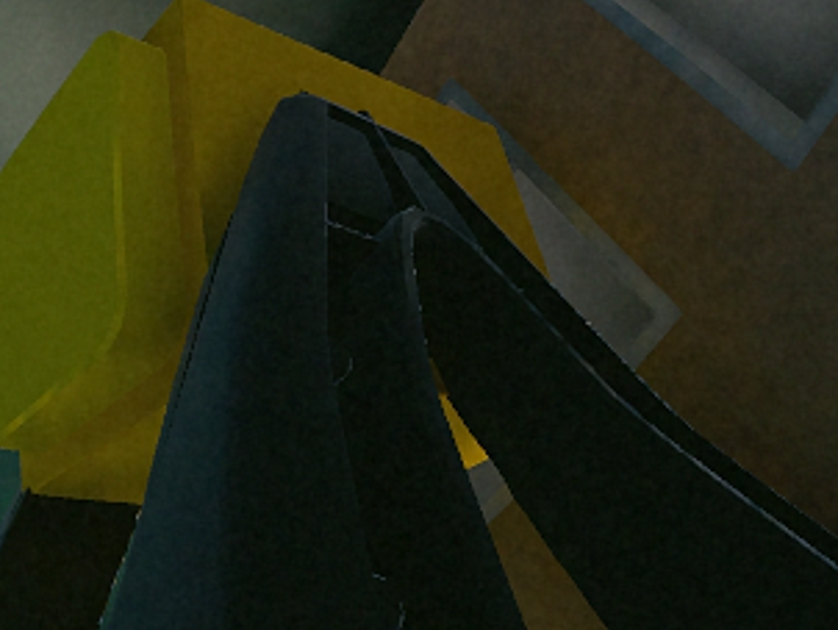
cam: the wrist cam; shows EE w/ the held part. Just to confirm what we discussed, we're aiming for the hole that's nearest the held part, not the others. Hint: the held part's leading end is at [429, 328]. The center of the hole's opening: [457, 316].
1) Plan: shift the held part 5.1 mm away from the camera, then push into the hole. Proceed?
No. Tilt the held part's back end 10° down in the image, pivoting on its leading end. Roll it 17° counterclockwise, as seen from its back end. Then make that move, and slide it straight in.
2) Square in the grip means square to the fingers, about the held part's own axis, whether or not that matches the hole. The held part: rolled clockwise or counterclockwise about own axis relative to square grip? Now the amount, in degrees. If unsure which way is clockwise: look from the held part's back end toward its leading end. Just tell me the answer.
clockwise, 8°
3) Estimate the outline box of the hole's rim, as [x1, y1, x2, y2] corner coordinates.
[312, 98, 657, 529]
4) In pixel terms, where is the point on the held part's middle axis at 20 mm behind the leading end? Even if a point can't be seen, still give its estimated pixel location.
[275, 299]
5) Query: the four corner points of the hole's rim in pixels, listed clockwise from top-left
[451, 98], [657, 314], [459, 529], [312, 311]
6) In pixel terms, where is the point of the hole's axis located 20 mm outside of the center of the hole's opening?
[328, 324]
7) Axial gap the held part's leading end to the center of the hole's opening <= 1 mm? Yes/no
no
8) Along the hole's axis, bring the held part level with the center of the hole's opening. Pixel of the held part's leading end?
[491, 322]
